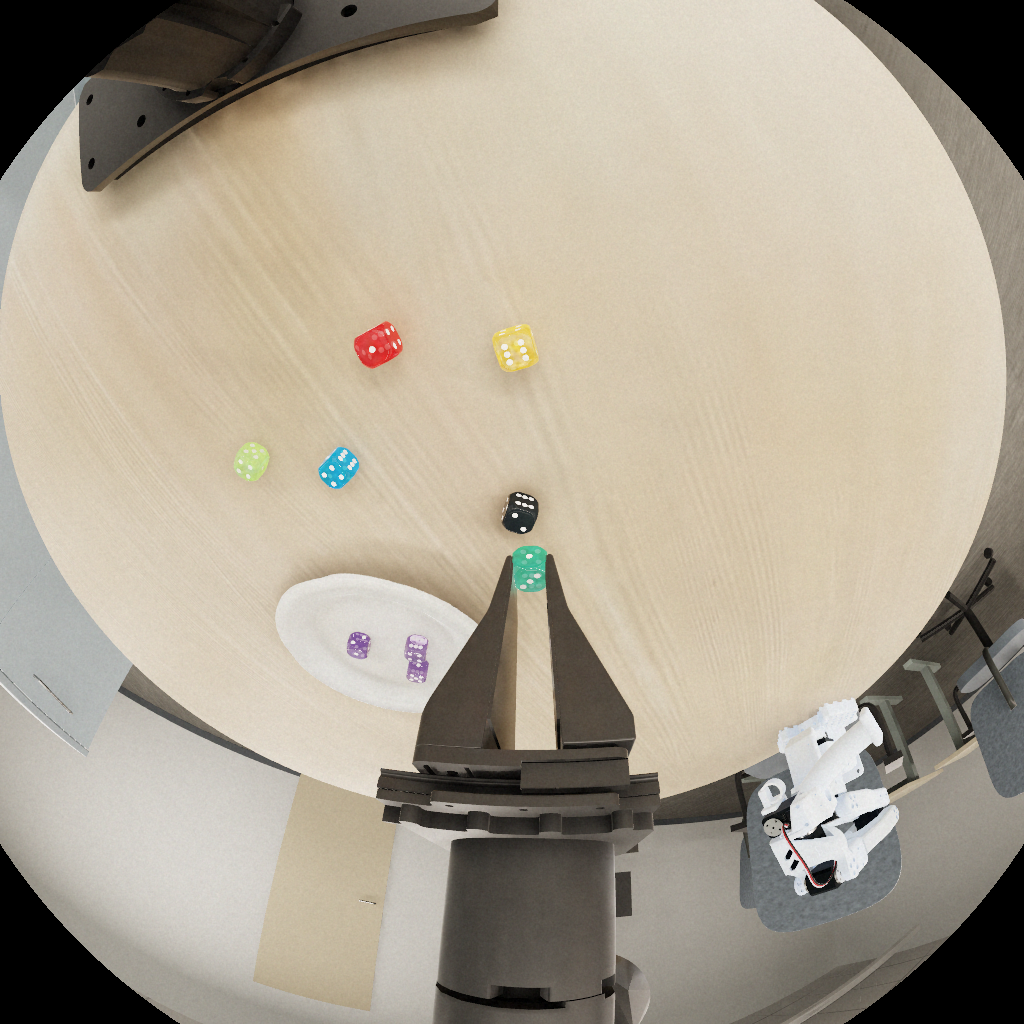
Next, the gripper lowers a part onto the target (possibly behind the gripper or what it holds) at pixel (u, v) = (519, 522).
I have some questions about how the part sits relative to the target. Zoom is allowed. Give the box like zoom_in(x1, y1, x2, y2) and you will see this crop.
zoom_in(490, 490, 600, 600)
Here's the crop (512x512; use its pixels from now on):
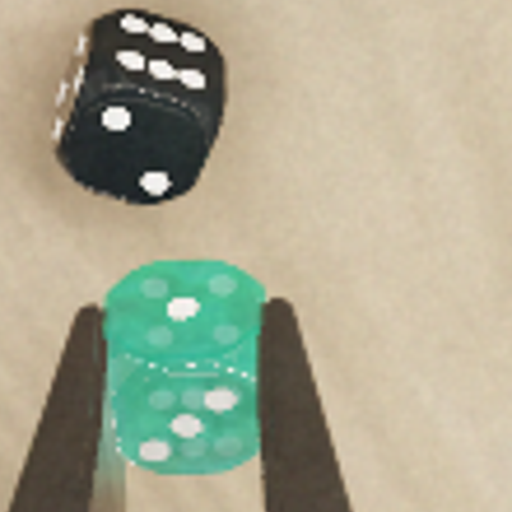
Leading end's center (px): [190, 311]
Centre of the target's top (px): [136, 150]
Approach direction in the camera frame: [0.04, -0.59, 0.80]
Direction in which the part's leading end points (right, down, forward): [0.06, -0.60, 0.79]
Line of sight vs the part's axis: 43°
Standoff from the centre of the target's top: 1.72 cm
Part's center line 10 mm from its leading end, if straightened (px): [189, 390]
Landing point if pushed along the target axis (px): [191, 189]
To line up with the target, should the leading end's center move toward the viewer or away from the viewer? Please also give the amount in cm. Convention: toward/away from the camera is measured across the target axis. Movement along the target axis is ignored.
Toward, 0.44 cm
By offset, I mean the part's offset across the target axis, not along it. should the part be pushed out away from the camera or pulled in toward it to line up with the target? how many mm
pulled in toward the camera, 4.4 mm
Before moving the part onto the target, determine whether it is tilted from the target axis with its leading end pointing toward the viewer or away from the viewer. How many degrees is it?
Toward, 1°
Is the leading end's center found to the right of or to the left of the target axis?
Right
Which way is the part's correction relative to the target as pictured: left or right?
Left
